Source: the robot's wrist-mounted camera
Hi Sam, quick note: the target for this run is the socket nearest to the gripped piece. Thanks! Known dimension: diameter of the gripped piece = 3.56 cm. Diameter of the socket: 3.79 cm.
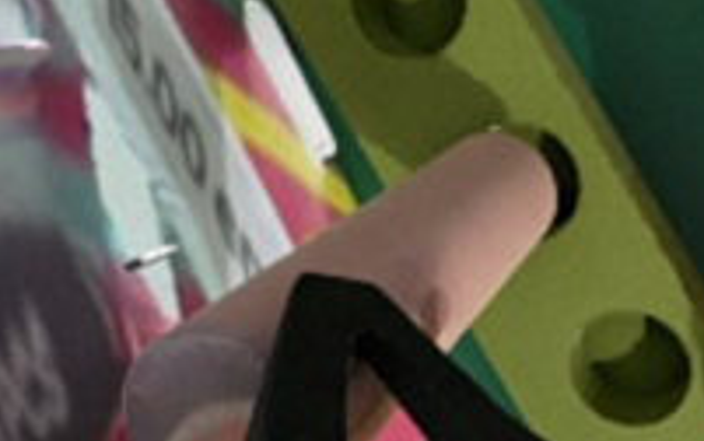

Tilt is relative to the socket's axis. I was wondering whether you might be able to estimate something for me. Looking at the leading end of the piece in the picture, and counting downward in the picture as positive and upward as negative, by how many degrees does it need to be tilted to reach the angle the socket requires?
+4.4°
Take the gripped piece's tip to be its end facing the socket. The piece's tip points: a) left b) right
b
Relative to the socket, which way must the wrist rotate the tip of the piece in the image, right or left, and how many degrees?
Left, 1.8 degrees
